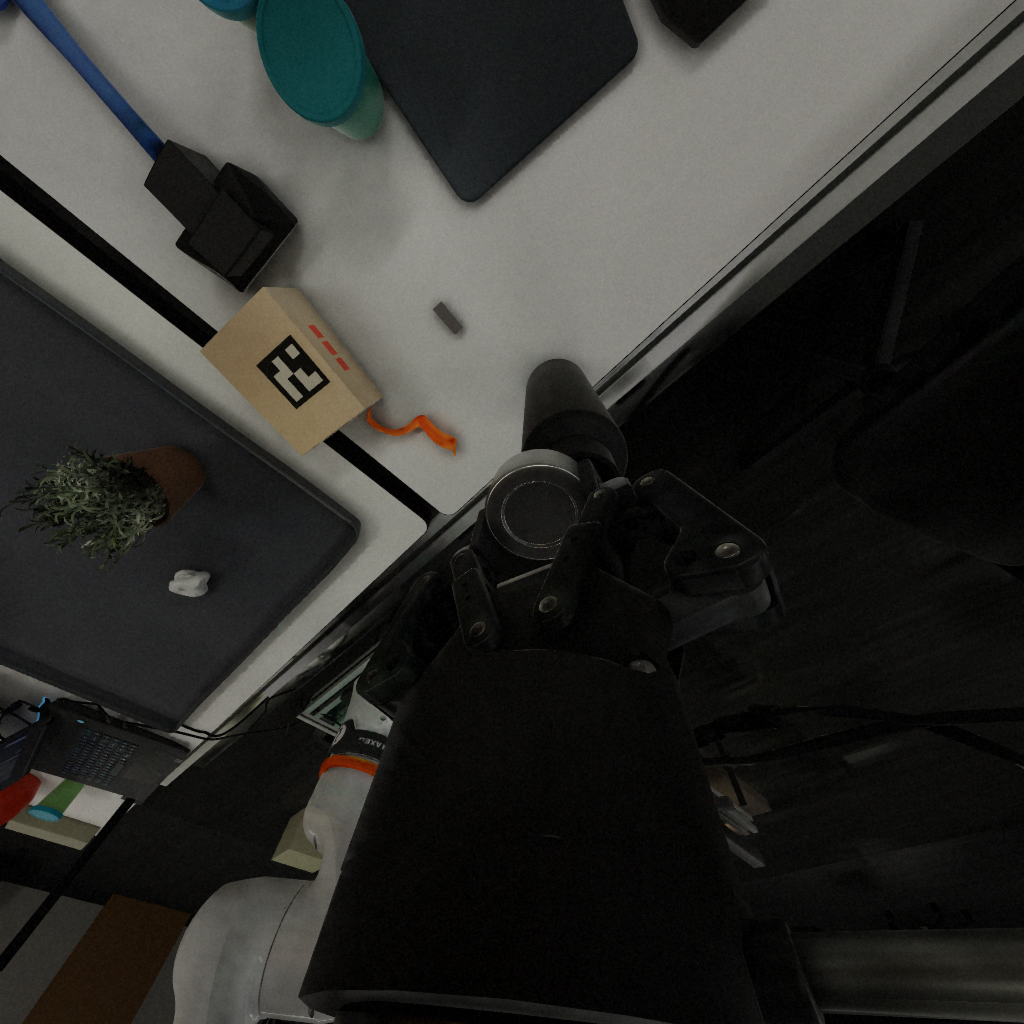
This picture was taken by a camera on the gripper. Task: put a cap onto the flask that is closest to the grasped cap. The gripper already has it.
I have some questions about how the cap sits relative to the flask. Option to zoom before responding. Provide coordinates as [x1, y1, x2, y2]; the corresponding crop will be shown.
[430, 380, 680, 630]
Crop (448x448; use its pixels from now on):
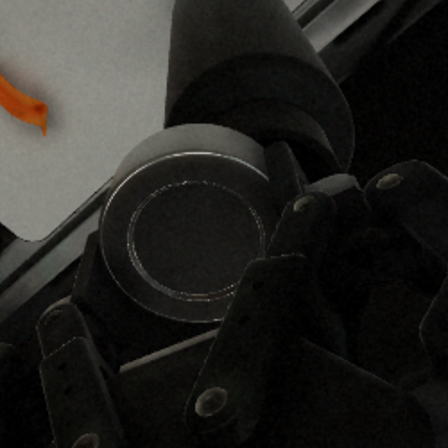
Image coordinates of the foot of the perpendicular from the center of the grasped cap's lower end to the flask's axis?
(273,215)
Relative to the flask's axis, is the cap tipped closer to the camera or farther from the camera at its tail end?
Closer
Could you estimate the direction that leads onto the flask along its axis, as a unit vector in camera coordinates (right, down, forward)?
[0.05, -0.51, 0.86]
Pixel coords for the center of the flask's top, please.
(269,199)
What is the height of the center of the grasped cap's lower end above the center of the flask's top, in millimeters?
11
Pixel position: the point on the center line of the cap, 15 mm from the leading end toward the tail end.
(196,232)
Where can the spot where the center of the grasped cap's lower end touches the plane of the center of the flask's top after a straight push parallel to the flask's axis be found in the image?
(197,193)
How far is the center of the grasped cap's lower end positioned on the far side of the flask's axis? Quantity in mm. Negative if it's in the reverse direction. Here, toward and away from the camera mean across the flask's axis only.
-6
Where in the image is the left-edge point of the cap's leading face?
(110,220)
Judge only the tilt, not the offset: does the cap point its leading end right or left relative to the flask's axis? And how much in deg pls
3° right
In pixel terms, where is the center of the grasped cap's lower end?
(198,209)
